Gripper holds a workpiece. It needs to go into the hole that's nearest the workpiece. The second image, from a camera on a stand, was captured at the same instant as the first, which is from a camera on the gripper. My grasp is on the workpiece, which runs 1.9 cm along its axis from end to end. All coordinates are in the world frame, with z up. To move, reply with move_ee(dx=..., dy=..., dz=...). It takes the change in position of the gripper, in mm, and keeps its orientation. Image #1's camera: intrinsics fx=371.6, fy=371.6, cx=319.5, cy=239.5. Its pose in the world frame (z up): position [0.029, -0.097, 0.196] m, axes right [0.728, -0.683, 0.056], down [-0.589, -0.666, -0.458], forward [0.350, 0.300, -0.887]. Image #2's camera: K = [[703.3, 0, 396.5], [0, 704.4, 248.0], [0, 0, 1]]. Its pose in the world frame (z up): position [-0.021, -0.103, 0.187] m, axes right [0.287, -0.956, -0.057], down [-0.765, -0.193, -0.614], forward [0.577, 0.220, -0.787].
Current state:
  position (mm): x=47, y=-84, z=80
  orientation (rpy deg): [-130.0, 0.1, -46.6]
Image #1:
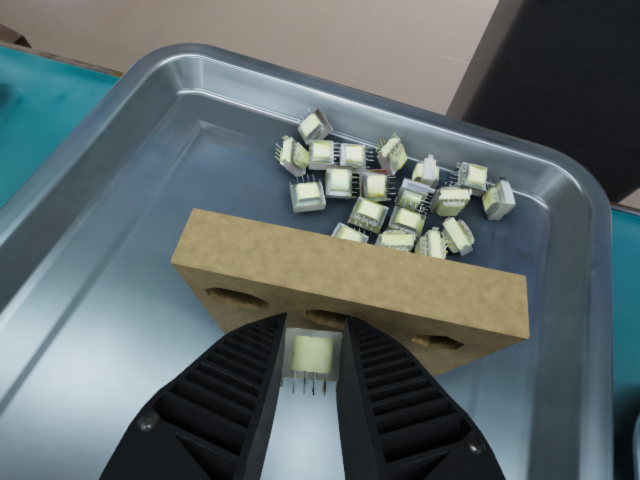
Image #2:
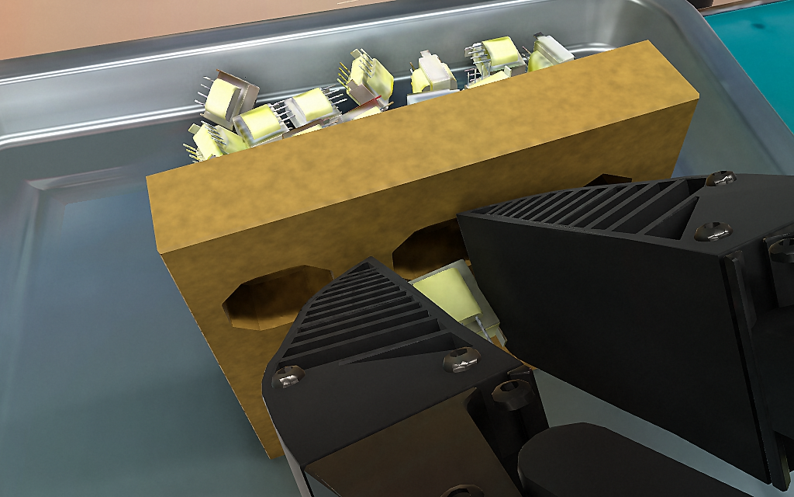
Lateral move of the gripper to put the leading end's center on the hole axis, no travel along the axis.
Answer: move_ee(dx=4, dy=-5, dz=3)
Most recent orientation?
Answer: [-130.0, 0.1, -46.6]
